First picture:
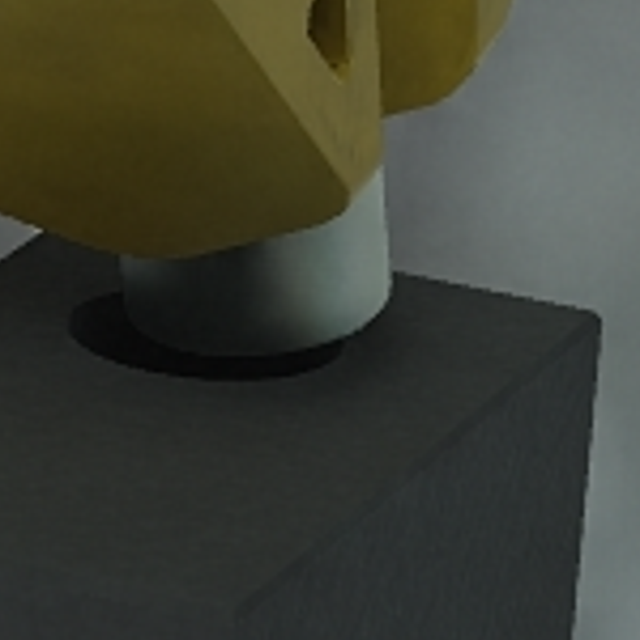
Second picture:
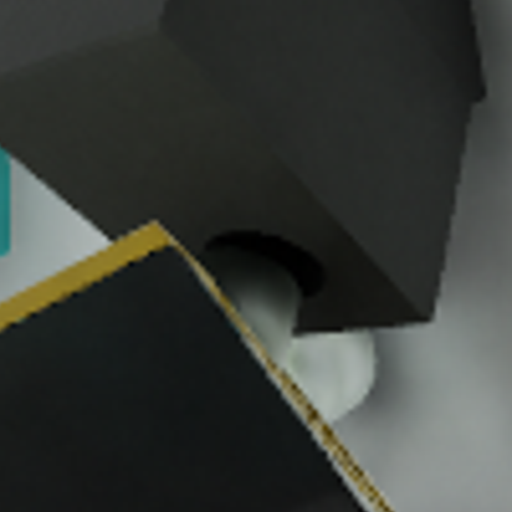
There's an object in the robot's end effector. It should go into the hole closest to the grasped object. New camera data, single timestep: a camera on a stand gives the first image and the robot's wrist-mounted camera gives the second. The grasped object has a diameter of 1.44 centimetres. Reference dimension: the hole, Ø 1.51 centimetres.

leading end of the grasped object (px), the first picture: [258, 306]
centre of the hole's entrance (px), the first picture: [205, 333]
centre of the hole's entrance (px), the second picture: [264, 266]
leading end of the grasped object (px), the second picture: [242, 285]
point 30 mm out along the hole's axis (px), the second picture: [198, 501]
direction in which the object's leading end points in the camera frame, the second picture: [0.27, -0.76, 0.59]
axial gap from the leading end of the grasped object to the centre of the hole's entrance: 2.0 mm
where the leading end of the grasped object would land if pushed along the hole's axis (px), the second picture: [246, 271]
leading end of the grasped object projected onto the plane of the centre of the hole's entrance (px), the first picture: [255, 341]

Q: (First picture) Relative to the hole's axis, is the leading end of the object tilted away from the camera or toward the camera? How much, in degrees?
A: away, 5°

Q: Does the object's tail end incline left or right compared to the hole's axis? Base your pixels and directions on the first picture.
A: left

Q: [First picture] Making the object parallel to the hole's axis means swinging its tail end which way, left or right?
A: right

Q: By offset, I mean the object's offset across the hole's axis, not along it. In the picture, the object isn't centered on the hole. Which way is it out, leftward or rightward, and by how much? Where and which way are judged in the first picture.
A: Rightward, 2.8 mm
